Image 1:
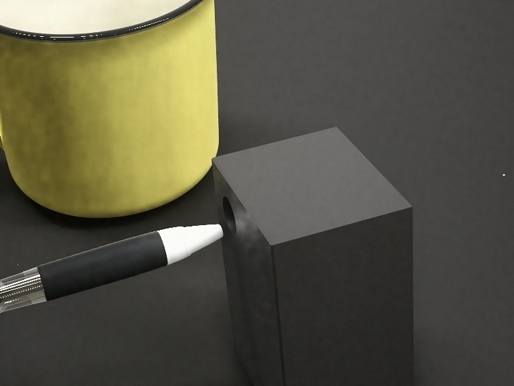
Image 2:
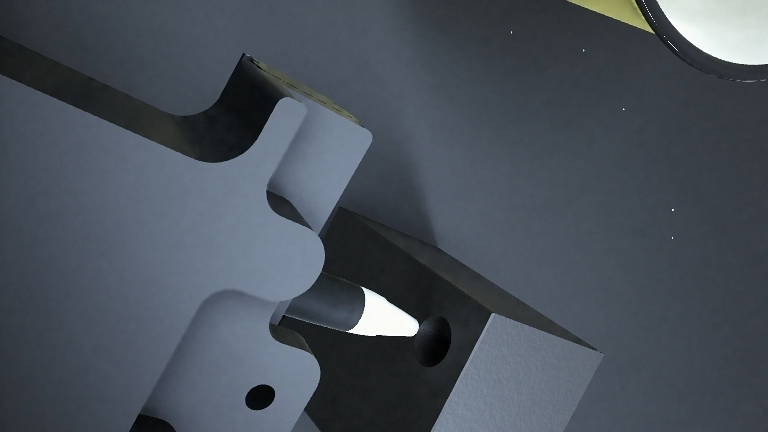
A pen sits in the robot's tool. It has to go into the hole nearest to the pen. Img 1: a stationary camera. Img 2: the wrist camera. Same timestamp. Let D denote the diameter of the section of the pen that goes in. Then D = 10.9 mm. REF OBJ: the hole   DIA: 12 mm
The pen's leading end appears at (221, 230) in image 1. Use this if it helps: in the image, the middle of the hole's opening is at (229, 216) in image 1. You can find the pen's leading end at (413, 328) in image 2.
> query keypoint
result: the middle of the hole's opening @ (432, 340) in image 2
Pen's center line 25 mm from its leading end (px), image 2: (325, 299)
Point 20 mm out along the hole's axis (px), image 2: (365, 319)
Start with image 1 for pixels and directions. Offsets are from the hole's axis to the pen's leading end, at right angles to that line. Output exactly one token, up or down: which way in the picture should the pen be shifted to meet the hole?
up
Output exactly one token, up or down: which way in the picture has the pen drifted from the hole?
down
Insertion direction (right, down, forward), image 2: [0.75, 0.32, 0.58]
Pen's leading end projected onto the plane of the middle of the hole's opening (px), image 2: (422, 330)
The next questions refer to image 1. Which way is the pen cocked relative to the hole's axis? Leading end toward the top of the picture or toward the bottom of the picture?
Up
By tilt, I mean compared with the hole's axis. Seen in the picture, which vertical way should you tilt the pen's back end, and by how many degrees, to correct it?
Up, 2°
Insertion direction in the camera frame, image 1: [0.94, -0.24, 0.25]
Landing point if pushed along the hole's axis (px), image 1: (230, 227)
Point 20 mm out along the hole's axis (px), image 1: (164, 233)
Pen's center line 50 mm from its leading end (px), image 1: (55, 279)
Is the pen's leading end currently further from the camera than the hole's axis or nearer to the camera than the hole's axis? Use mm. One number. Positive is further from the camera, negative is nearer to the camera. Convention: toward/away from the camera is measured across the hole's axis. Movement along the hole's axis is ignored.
2.8
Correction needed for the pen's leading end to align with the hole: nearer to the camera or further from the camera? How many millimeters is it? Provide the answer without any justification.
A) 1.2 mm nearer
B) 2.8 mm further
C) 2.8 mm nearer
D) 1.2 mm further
C
